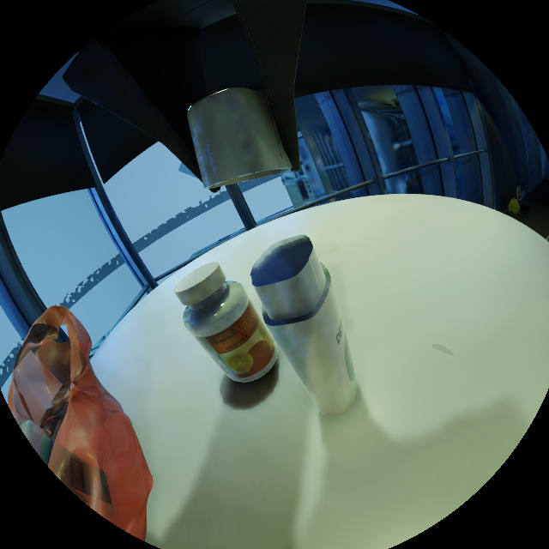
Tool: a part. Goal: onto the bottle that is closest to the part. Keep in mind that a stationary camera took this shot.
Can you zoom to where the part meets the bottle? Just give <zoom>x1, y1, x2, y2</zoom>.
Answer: <zoom>110, 40, 410, 340</zoom>
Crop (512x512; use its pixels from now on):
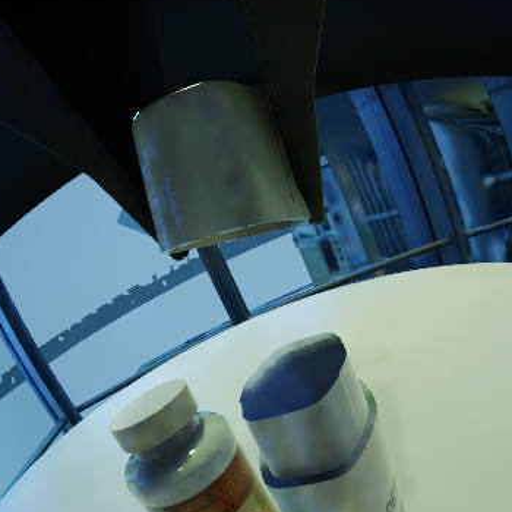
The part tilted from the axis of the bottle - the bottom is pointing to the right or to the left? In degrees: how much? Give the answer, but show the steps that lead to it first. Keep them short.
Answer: Bottom at (245,233)
20 mm back along its center line: (224,149)
If it were straight, that would be at (209,154)
The difference has a component of 15.6 px to the right
At about 4.69 px/mm, that's 15.6 / 4.69 = 3.3 mm
Its back end leans asin(3.3 / 20) = 9° that way, so its bottom points to the left
=> 9° left
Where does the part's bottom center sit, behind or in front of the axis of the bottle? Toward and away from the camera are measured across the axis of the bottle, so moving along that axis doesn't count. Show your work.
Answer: Bottom at (245,233), bottle at (294,368)
Gap along the axis ≈ 32.0 mm
Pushed straight on, it lands at (299,361)
Its miss has a component of 4.1 px away from the viewer
Scale that way ≈ 1.5 px/mm
Offset = 4.1 / 1.5 = 2.7 mm
=> Behind
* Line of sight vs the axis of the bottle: 69°
